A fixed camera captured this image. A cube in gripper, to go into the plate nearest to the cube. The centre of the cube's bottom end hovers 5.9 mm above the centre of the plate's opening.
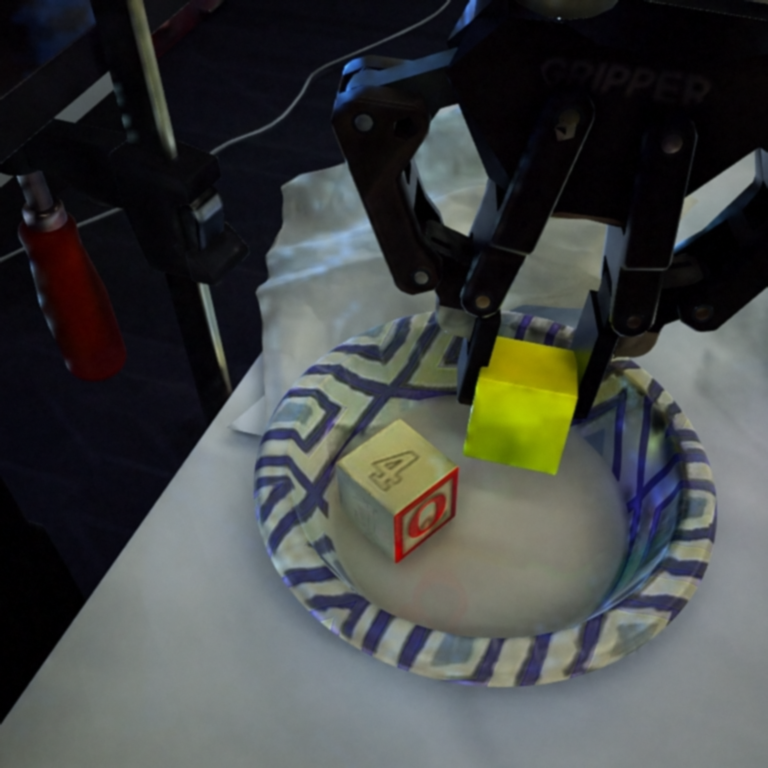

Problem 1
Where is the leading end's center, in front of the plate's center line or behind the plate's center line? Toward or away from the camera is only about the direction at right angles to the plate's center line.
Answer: behind

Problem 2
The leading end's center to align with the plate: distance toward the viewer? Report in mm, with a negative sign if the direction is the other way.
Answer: 4.7

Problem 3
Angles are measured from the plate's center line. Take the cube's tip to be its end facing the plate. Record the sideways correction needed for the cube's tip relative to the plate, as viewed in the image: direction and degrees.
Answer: Right, 5°

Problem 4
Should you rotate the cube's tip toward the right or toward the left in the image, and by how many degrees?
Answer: Toward the right, 5°

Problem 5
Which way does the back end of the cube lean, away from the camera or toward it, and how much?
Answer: Away from the camera, 17 degrees.

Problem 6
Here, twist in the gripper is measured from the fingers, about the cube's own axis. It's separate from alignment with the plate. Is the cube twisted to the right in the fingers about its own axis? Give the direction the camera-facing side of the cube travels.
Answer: no
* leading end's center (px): [511, 440]
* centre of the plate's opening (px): [481, 458]
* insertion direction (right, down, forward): [0.02, 0.68, 0.73]
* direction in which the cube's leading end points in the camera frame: [-0.12, 0.85, 0.52]
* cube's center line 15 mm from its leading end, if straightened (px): [515, 410]
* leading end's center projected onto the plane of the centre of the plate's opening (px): [510, 451]
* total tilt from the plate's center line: 17 degrees
